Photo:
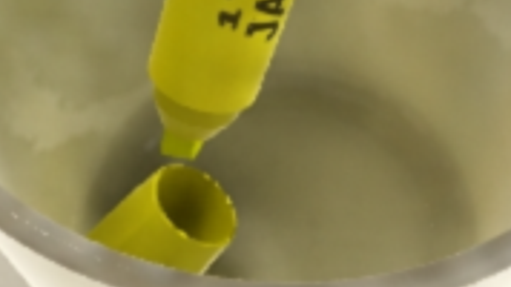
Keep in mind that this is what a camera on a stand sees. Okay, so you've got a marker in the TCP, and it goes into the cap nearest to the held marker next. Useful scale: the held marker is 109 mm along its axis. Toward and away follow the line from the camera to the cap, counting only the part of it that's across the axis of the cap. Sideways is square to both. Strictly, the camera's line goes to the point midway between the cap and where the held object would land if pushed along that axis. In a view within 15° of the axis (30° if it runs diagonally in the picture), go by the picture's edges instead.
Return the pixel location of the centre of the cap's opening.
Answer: (195, 204)

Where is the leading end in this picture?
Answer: (173, 158)

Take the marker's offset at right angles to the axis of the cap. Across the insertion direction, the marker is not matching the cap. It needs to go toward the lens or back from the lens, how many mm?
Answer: Back from the lens, 4.4 mm.

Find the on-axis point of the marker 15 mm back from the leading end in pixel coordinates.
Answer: (198, 81)

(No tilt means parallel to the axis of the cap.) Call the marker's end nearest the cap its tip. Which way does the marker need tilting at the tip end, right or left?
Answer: Left

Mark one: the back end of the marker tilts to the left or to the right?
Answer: left

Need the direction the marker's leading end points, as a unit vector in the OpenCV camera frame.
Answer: [-0.35, 0.76, 0.55]

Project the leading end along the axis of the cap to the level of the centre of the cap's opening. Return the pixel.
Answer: (148, 184)

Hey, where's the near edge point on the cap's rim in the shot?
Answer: (175, 226)

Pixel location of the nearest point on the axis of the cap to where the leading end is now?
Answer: (221, 179)

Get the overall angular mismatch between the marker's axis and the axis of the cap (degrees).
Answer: 20.4
